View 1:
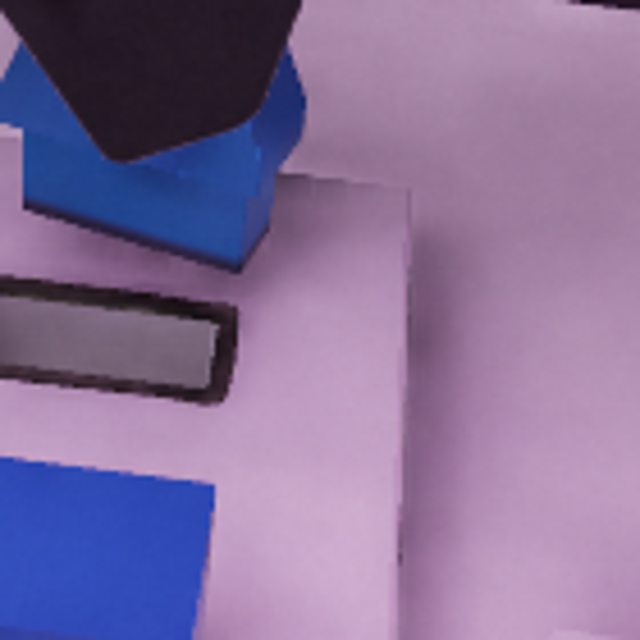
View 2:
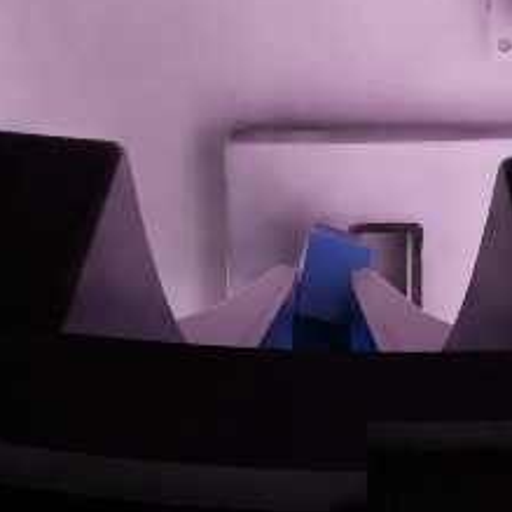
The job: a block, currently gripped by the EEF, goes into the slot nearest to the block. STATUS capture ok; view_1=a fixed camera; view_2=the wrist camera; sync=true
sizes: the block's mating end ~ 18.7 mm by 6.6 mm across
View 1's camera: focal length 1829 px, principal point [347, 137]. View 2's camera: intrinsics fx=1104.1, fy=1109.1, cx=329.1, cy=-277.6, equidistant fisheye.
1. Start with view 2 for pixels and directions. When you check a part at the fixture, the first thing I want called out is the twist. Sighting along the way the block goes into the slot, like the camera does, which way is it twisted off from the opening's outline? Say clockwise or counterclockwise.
clockwise
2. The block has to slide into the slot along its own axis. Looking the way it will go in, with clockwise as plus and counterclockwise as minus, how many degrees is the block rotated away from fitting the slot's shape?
+16°
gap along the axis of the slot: 3.8 mm
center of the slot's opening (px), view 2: [385, 292]
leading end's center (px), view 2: [320, 282]
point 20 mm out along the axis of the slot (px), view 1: [90, 120]
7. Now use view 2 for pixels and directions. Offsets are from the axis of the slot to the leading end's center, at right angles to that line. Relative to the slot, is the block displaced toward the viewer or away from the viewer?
Toward the viewer
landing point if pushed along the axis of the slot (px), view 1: [143, 257]
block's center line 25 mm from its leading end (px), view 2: [318, 347]
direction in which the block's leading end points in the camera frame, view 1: [-0.11, 0.83, 0.55]
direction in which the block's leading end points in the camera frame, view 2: [0.00, 0.14, 0.99]
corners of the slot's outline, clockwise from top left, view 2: [357, 232], [413, 231], [411, 349], [357, 350]
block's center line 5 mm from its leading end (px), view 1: [149, 169]
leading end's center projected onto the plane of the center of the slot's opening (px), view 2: [320, 273]
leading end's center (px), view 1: [146, 220]
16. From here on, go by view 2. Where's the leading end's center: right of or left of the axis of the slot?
left
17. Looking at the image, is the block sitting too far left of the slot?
Yes
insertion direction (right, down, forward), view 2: [-0.02, 0.14, 0.99]
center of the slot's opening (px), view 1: [80, 334]
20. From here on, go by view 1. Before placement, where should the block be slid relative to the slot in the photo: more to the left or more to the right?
It should be slid more to the left.
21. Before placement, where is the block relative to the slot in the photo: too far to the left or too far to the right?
It's too far to the right.
